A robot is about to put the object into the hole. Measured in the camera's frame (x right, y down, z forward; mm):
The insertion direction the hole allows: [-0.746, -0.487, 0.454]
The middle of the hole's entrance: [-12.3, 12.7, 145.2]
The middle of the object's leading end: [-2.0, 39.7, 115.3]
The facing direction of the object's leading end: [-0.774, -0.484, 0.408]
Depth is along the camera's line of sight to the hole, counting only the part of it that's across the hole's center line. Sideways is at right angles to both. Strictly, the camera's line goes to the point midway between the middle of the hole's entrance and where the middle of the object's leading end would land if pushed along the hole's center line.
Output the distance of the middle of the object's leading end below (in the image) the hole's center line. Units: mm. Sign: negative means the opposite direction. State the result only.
+20

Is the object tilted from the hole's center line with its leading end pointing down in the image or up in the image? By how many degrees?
2 deg down

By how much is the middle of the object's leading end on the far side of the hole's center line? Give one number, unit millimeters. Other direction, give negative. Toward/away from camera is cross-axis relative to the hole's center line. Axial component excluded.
-12

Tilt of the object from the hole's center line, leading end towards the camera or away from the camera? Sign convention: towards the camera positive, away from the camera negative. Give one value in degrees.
+3
